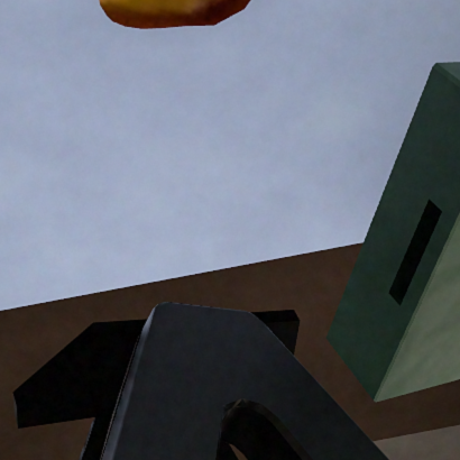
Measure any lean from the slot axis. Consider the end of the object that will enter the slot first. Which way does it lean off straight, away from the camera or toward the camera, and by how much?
Toward the camera, 2°

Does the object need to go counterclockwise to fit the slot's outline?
Yes

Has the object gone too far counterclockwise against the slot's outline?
No

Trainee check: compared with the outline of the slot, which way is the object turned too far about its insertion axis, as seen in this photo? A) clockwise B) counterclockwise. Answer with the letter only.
A

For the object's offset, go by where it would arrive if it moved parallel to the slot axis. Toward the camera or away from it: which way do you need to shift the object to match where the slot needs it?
Toward

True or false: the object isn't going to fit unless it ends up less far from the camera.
True

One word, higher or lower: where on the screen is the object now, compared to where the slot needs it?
lower

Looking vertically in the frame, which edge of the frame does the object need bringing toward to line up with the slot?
The top edge

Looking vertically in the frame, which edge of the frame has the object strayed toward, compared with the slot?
The bottom edge
